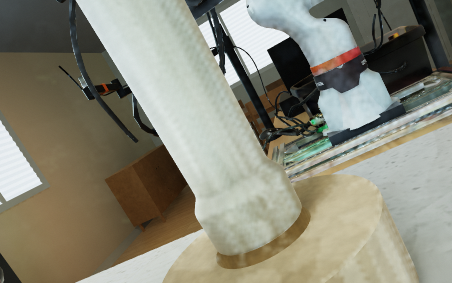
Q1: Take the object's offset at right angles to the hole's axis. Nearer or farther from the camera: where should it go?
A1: nearer

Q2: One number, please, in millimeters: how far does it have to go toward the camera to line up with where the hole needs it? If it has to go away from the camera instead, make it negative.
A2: +2.8 mm

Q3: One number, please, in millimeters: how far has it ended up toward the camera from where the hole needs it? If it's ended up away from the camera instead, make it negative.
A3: -2.8 mm
